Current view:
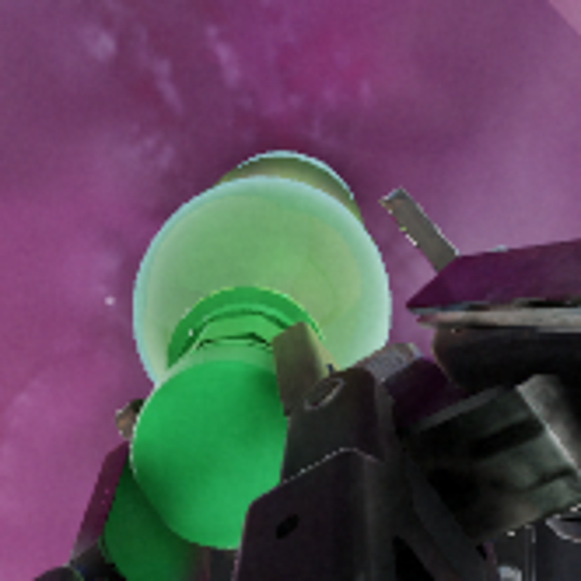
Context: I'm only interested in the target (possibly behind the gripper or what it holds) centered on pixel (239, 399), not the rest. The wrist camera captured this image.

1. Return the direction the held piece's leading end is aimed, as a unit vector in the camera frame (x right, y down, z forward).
[0.03, -0.05, 1.00]
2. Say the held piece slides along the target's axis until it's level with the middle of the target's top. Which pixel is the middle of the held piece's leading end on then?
(238,413)
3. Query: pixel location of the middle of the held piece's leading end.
(235,425)
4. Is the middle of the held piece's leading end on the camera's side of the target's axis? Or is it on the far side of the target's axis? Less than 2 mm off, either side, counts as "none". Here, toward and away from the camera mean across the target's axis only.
far side
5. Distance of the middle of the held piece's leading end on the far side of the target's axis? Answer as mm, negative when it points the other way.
+3
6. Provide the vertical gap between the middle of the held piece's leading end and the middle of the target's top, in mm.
5 mm
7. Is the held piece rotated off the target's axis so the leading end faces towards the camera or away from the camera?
away
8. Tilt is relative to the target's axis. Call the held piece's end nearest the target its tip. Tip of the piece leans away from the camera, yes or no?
Yes
